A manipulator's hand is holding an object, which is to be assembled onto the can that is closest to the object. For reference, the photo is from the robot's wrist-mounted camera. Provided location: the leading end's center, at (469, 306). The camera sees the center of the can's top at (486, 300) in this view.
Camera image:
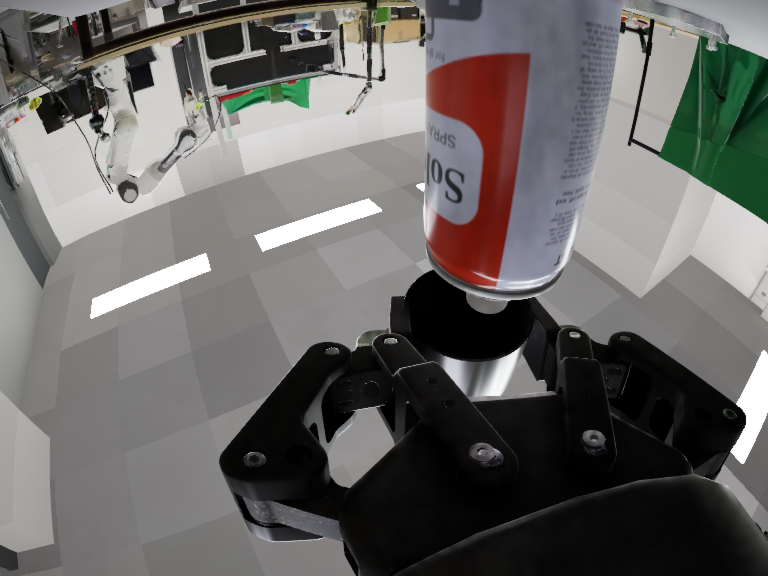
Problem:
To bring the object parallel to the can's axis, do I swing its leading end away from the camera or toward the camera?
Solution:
away
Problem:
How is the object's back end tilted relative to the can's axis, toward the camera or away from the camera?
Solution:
away
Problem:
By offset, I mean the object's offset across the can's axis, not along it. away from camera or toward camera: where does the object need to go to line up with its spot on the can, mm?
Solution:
away from camera, 2 mm
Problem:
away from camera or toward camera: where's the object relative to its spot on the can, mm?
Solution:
toward camera, 2 mm
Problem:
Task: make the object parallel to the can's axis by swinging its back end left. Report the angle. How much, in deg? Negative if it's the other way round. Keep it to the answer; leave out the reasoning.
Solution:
-1
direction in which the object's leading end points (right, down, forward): [-0.03, -0.72, -0.69]
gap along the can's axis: 3 mm
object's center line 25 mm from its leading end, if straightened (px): (462, 347)
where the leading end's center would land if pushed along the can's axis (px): (470, 301)
